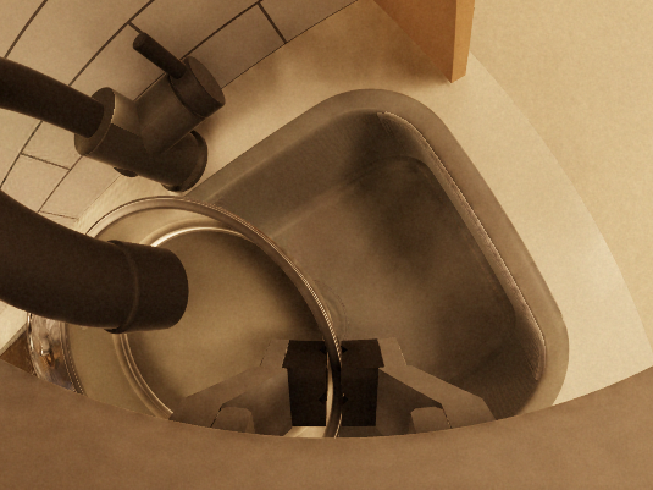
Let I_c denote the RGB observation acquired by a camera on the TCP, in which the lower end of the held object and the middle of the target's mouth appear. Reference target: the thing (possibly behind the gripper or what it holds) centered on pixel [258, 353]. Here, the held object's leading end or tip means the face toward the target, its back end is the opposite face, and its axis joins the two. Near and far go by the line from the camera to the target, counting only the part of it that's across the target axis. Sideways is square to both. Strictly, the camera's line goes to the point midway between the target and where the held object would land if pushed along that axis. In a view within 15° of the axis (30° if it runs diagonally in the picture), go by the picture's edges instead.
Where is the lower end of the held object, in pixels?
(212, 342)
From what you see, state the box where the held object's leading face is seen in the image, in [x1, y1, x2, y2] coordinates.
[121, 223, 332, 442]
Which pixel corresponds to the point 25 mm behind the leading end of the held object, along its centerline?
(176, 366)
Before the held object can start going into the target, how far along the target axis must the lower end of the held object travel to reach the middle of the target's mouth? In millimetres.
38.5 mm
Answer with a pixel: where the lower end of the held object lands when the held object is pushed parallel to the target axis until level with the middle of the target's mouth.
(262, 326)
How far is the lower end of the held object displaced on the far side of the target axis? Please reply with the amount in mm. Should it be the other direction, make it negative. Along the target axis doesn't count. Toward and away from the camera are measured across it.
-7.8
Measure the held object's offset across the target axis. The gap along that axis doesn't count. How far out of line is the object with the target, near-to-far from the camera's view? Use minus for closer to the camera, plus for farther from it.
-7.8 mm
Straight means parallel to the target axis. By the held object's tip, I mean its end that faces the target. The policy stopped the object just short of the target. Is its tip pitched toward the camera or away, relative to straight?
Its tip is pitched away from the camera.
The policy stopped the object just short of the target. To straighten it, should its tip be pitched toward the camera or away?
Its tip should be pitched toward the camera.
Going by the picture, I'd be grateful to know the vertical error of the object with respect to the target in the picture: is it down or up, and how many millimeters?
Up, 10.8 mm
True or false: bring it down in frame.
True
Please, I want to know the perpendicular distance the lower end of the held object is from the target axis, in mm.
13.4 mm
